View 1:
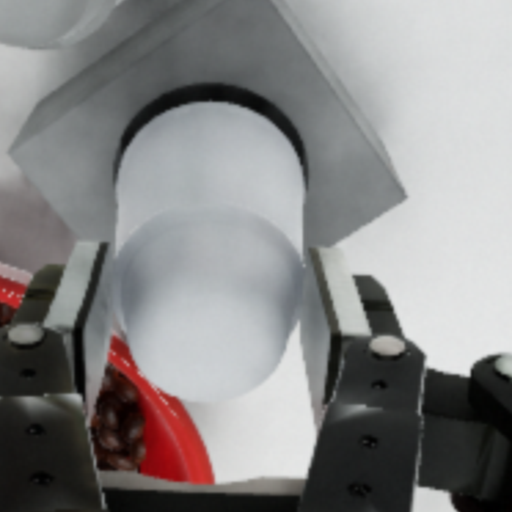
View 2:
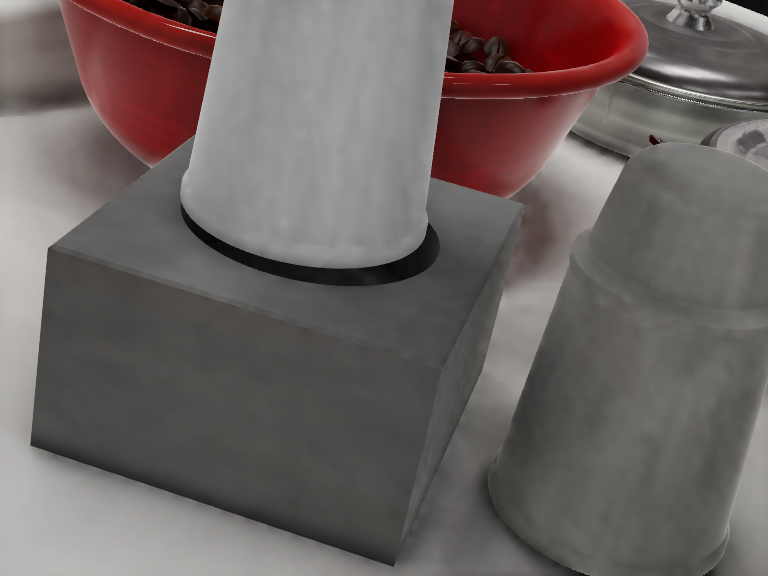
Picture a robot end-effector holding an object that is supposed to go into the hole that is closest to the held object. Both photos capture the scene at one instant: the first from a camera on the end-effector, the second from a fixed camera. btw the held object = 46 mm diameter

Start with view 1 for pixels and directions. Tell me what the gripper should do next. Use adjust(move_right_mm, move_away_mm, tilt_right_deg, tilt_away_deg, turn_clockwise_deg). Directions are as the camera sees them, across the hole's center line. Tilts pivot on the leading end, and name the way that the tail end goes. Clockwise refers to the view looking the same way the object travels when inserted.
adjust(0.0, -2.9, 0, 0, 0)
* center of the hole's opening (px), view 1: (210, 176)
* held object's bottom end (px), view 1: (210, 189)
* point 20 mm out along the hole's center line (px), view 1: (209, 211)
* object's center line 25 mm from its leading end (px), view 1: (209, 234)
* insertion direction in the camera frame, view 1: [0.04, -0.31, 0.95]
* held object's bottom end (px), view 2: (304, 211)
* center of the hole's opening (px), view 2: (311, 222)
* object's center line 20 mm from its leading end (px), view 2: (321, 111)
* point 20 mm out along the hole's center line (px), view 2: (330, 122)
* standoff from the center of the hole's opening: 0.9 mm
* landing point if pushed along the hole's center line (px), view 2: (303, 215)
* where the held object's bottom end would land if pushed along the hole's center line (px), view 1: (210, 187)
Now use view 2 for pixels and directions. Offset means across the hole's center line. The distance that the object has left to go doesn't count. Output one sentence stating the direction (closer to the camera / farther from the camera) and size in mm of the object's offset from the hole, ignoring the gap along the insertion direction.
The object is 2.3 mm farther from the camera.
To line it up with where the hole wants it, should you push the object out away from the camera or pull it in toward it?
Pull in
